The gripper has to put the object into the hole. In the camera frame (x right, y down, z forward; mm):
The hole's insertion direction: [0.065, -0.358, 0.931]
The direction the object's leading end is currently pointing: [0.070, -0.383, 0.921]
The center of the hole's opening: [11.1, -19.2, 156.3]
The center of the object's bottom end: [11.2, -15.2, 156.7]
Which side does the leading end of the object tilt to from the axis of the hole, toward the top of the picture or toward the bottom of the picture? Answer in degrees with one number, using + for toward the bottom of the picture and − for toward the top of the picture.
-2

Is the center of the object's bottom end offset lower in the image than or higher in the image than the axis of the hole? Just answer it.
Lower

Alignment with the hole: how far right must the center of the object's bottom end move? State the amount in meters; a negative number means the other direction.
0.000
